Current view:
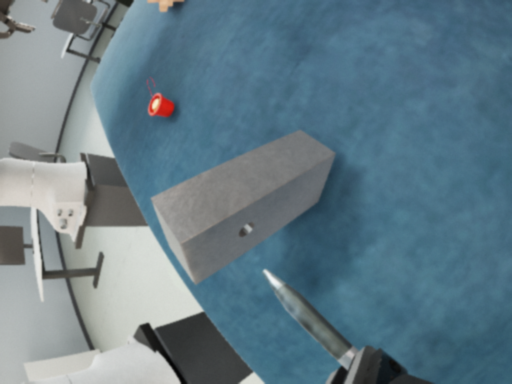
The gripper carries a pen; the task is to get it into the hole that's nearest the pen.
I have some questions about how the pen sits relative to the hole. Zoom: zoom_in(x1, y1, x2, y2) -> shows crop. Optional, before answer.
zoom_in(200, 200, 330, 330)
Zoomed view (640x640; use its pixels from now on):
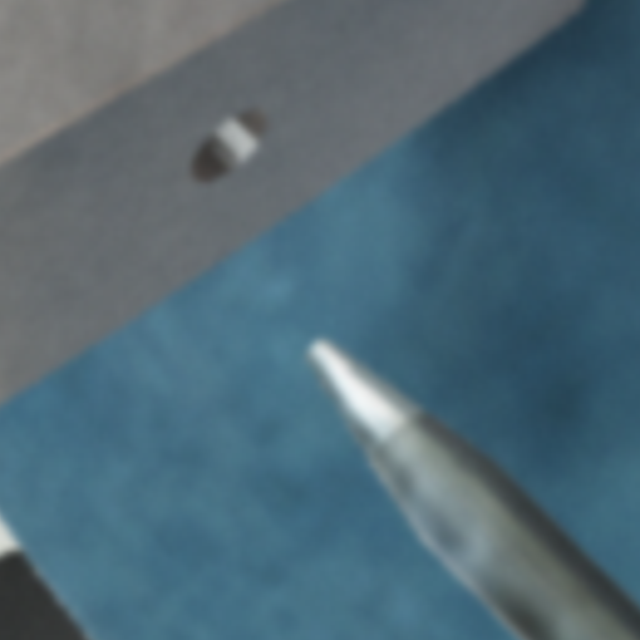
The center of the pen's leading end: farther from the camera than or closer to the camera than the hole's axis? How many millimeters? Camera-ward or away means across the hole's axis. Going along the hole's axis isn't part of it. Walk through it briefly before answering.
Leading end at (316, 349), hole at (229, 146)
Gap along the axis ≈ 24.6 mm
Pushed straight in, it lands at (165, 182)
Its miss has a component of 16.9 px closer to the camera
Scale that way ≈ 3.95 px/mm
Offset = 16.9 / 3.95 = 4.3 mm
Answer: closer, 4.3 mm
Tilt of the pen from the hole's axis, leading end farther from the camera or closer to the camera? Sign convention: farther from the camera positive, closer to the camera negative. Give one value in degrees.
6
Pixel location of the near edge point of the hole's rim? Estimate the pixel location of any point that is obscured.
(216, 130)
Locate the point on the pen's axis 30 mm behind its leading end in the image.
(527, 569)
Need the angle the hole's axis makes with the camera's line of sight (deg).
65°
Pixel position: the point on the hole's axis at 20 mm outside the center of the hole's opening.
(350, 273)
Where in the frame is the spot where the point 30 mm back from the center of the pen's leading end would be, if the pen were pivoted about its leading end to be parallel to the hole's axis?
(528, 570)
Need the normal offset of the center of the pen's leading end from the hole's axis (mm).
8.8 mm
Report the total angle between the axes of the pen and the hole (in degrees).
6°
